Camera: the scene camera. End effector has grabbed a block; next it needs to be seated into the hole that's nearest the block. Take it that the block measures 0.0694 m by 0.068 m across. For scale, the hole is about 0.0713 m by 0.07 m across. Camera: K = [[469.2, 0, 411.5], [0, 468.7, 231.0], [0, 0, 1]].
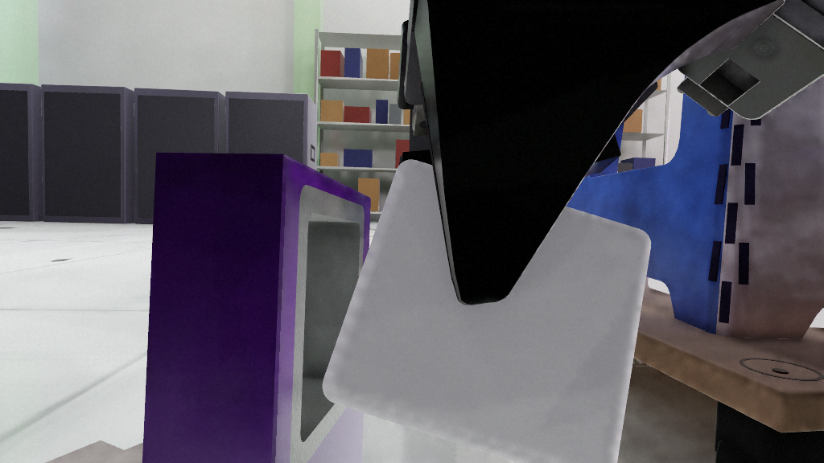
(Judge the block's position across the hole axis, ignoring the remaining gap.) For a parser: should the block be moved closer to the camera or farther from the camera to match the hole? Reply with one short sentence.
It should be moved farther from the camera.
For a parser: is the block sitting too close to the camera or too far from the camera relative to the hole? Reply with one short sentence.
It is too close to the camera.
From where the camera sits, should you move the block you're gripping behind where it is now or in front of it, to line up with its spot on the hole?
Behind
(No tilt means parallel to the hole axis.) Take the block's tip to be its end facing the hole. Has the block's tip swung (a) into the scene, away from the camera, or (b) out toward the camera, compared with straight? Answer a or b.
b
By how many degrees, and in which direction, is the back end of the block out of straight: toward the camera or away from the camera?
7°, away from the camera
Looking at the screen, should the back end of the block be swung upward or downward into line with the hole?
upward
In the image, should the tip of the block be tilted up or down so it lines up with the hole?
down
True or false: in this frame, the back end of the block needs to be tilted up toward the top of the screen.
True
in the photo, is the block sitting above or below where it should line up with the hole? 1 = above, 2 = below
1
